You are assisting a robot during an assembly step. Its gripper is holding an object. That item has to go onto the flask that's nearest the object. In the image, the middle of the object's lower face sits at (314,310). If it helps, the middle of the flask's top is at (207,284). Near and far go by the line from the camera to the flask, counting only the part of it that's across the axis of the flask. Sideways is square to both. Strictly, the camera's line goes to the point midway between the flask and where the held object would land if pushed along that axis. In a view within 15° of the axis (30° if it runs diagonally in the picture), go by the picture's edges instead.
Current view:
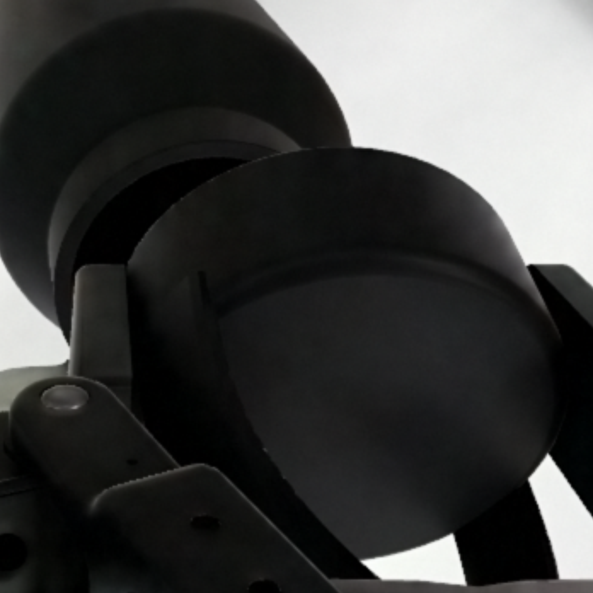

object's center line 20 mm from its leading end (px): (339,410)
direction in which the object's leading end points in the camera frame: [-0.01, -0.58, 0.81]
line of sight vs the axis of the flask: 30°
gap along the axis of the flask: 22.0 mm
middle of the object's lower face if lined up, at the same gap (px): (232,353)
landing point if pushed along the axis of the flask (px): (280,246)
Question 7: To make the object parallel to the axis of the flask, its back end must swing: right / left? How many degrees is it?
9° right
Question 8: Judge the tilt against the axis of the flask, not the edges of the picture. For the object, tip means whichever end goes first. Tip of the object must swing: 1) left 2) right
1
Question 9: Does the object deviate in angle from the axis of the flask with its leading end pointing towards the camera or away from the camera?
towards
